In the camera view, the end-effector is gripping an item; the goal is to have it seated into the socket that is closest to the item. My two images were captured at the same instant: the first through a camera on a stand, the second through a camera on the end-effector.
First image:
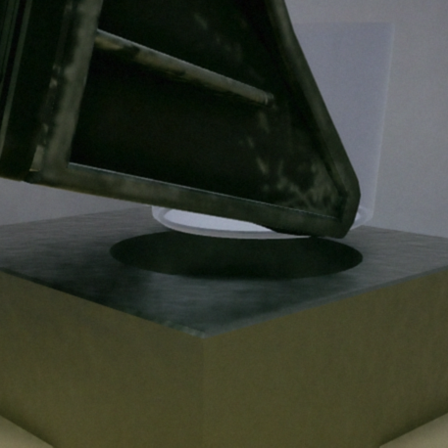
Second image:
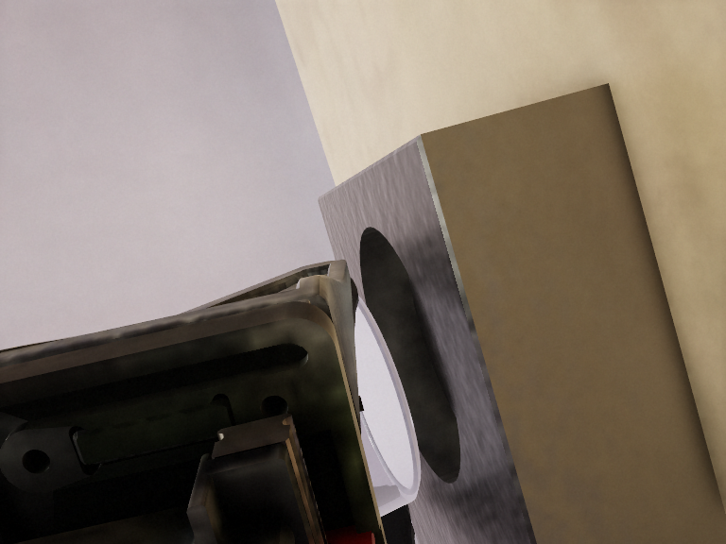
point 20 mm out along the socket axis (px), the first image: (234,162)
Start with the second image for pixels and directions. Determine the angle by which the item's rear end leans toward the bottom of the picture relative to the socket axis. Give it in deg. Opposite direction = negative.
1
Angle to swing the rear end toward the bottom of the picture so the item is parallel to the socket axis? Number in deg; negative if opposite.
-1
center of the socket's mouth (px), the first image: (233,250)
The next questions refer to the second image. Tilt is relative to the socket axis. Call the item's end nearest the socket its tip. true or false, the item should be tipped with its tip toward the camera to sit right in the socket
true
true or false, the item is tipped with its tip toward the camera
false
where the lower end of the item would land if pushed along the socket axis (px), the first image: (259,234)
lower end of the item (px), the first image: (260,218)
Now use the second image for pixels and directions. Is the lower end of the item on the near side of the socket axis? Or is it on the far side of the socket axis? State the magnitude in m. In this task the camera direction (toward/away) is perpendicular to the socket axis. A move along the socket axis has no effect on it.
0.0209 m to the far side
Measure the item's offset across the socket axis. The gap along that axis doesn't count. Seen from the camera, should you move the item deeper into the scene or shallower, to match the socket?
Shallower
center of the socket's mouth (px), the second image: (405,354)
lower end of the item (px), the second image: (377,388)
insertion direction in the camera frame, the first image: [0.01, 0.99, 0.16]
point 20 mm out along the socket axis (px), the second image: (315,383)
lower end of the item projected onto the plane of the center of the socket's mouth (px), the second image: (394,382)
